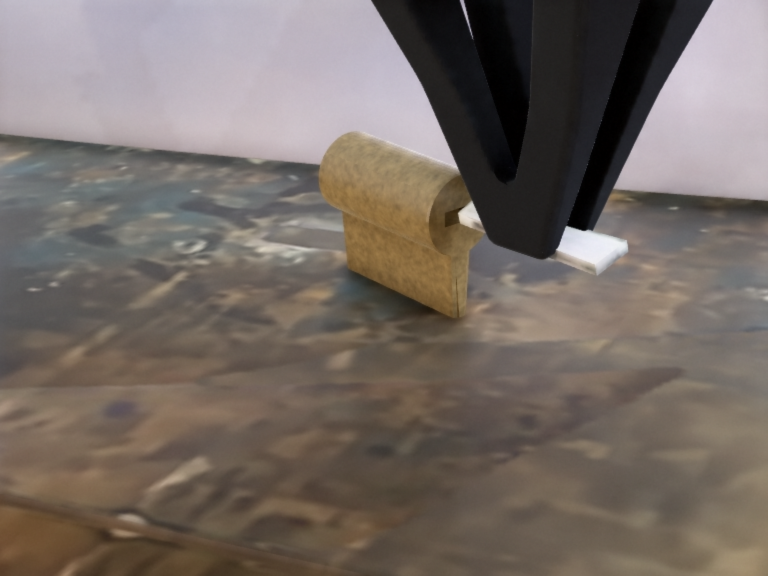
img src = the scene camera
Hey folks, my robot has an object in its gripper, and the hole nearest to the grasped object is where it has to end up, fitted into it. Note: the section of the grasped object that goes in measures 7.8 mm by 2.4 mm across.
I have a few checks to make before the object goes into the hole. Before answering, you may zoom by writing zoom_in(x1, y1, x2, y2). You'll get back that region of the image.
zoom_in(400, 180, 500, 280)
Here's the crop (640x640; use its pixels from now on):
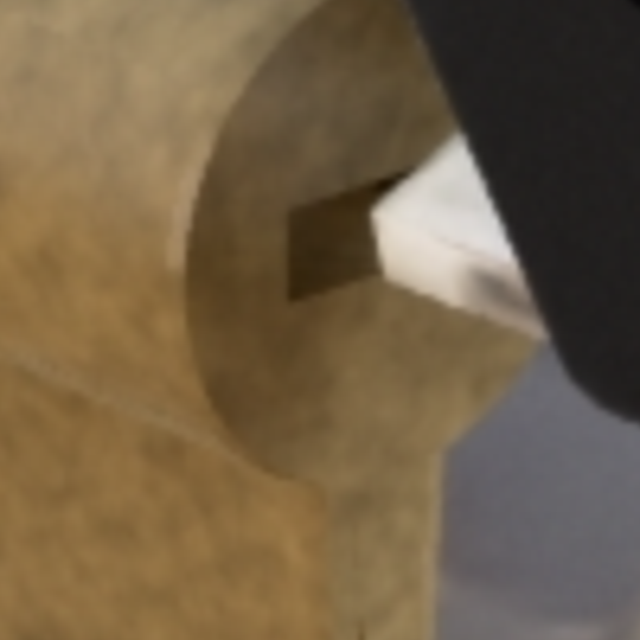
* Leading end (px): [415, 193]
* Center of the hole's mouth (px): [390, 223]
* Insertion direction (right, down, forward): [-0.63, -0.30, 0.72]
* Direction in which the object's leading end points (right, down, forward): [-0.67, -0.26, 0.69]
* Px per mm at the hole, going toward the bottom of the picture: 32.5
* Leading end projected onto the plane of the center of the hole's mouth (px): [377, 178]
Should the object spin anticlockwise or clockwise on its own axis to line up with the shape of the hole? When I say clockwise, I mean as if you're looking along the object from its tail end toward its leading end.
Clockwise
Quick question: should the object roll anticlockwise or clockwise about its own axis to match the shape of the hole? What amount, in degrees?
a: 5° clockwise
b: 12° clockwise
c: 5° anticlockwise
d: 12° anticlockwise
b
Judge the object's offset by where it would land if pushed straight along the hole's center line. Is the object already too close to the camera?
Yes
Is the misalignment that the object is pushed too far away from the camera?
No
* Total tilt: 4°
